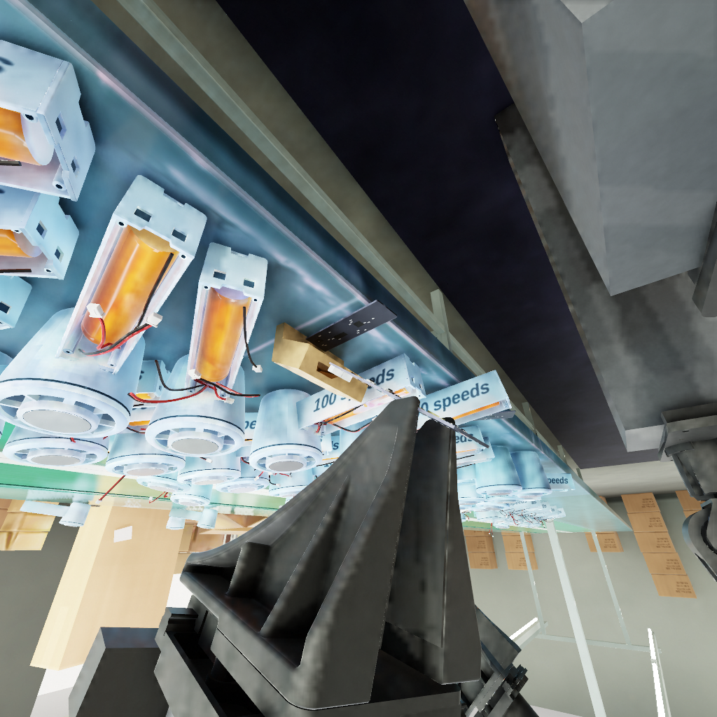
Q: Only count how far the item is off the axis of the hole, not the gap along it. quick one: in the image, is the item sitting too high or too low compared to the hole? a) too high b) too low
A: a
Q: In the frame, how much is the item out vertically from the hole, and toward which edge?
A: 1 mm, toward the top edge
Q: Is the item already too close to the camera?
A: Yes
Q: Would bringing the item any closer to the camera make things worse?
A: Yes
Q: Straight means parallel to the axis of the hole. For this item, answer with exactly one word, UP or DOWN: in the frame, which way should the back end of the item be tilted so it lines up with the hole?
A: UP
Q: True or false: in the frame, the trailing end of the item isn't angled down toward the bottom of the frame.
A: False
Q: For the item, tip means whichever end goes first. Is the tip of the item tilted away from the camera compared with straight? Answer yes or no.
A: yes
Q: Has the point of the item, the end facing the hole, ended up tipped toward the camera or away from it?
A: Away from it
